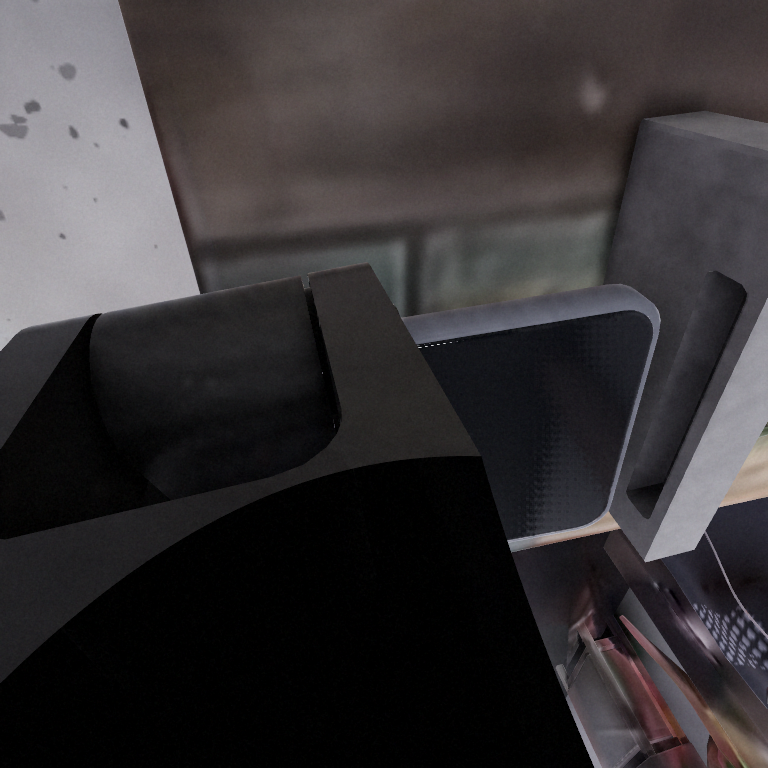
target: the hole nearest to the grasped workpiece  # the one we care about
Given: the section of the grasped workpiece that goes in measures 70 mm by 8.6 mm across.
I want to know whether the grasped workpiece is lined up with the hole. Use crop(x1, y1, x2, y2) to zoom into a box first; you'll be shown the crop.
crop(318, 190, 768, 640)
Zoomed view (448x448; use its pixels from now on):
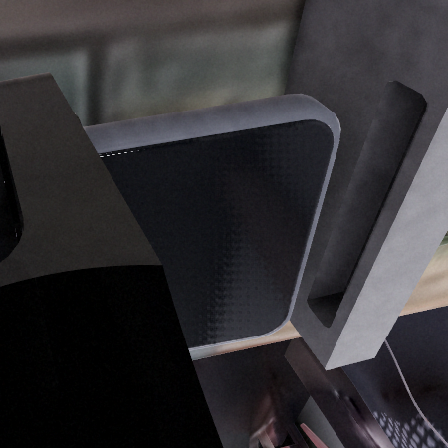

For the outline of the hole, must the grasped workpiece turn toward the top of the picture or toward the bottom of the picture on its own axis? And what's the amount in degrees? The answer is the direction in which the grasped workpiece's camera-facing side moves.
Down, 1°

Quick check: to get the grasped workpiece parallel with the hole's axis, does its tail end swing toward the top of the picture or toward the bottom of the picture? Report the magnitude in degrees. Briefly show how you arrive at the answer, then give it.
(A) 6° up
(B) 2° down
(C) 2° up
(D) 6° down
Leading end at [306, 229]
30 mm back along its center line: [182, 250]
If it were straight, that would be at [186, 255]
The difference has a component of 5.6 px toward the top of the picture
At about 4.41 px/mm, that's 5.6 / 4.41 = 1.3 mm
Its tail end leans asin(1.3 / 30) = 2° that way, so its leading end points toward the bottom of the picture
=> B

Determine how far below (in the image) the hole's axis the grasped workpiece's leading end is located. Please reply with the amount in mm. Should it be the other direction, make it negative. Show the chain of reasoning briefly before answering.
Leading end at [306, 229], hole at [354, 223]
Gap along the axis ≈ 13.4 mm
Pushed straight in, it lands at [357, 218]
Its miss has a component of 4.4 px toward the top of the picture
Scale that way ≈ 4.25 px/mm
Offset = 4.4 / 4.25 = 1.0 mm
=> -1.0

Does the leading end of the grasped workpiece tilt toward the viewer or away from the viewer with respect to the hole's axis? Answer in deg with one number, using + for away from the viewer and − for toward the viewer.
-4

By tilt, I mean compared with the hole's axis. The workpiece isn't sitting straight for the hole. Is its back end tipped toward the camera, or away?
Away

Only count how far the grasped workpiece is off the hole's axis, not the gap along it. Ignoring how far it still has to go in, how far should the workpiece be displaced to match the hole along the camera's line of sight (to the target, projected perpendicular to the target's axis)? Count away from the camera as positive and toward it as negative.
+1.7 mm

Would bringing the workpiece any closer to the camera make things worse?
Yes
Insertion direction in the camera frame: [0.97, -0.19, 0.13]
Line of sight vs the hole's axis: 53°
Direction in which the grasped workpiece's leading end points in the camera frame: [0.99, -0.16, 0.05]
